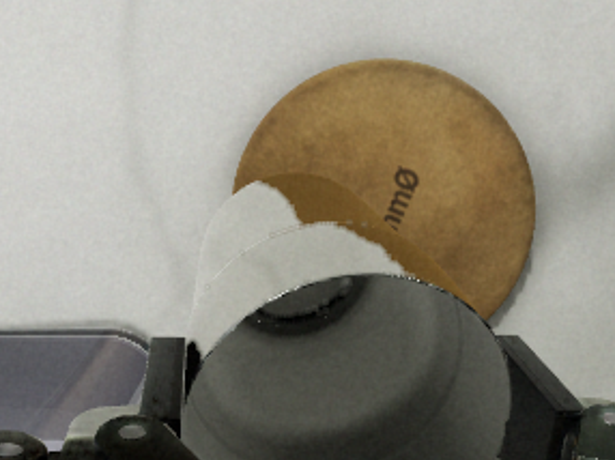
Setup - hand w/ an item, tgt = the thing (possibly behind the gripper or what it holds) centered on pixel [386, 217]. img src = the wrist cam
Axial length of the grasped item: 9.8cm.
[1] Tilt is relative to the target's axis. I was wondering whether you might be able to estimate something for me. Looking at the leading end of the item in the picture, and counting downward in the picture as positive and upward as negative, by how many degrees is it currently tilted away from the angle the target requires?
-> -6°
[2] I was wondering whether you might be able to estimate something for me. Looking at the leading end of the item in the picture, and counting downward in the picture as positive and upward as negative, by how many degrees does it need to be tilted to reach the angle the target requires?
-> +6°
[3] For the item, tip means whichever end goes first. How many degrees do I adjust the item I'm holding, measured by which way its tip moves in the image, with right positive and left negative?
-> 10°
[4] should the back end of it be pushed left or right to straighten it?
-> left
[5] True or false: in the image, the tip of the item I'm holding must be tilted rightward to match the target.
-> True
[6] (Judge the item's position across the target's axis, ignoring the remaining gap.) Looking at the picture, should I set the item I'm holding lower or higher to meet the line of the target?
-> higher
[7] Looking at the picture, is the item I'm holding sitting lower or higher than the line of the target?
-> lower
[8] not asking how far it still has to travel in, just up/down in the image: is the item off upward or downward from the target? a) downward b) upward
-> a
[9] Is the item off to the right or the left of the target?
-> It's off to the left.
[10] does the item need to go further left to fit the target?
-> no
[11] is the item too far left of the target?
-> yes
